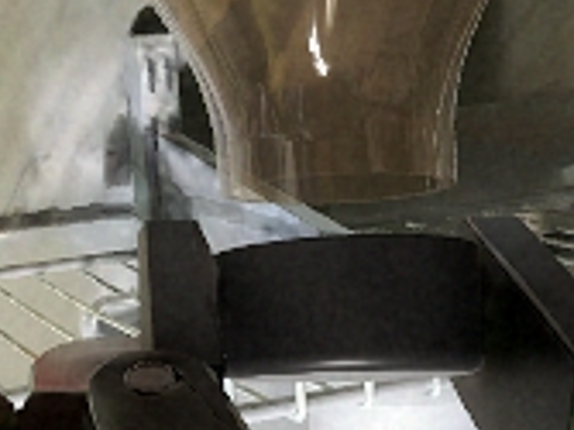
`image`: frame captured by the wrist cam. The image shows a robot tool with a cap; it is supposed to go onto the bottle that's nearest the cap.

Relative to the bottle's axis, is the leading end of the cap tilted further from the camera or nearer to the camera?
Further

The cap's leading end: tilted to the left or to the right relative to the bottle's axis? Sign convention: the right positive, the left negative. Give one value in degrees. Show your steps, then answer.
Leading end at [338, 252]
10 mm back along its center line: [344, 340]
If it were straight, that would be at [343, 338]
The difference has a component of 1.2 px to the right
At about 9.1 px/mm, that's 1.2 / 9.1 = 0.1 mm
Its tail end leans asin(0.1 / 10) = 1° that way, so its leading end points to the left
So: -1
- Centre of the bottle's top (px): [336, 187]
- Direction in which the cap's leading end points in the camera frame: [-0.02, -0.98, 0.18]
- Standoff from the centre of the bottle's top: 7.4 mm
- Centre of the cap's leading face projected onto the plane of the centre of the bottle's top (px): [335, 188]
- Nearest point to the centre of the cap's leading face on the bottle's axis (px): [339, 251]
